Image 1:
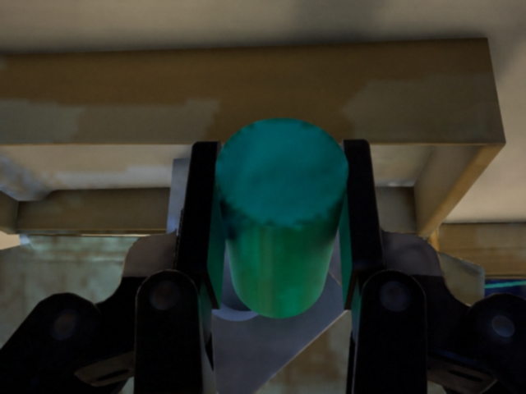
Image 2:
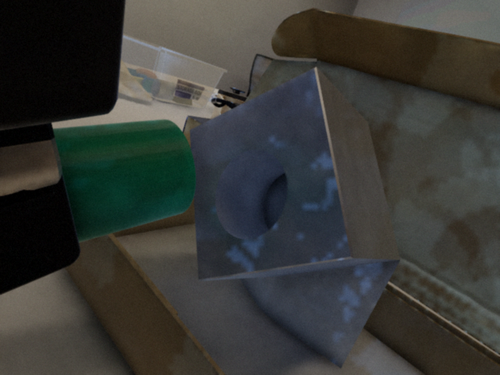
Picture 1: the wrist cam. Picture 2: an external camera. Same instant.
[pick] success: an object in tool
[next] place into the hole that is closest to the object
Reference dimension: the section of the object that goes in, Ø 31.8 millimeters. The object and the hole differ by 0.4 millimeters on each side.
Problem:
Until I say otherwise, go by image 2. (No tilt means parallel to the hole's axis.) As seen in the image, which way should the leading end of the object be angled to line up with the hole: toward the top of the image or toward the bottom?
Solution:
bottom
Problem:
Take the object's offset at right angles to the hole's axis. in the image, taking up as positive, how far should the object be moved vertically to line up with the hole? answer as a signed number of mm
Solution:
-1.4 mm
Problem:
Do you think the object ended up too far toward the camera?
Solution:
No
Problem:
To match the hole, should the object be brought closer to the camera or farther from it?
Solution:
Closer
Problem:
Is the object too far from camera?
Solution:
Yes
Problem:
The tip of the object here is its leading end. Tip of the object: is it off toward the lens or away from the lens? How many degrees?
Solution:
Toward the lens, 9°
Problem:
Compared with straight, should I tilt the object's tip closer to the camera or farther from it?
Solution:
Farther from the camera.
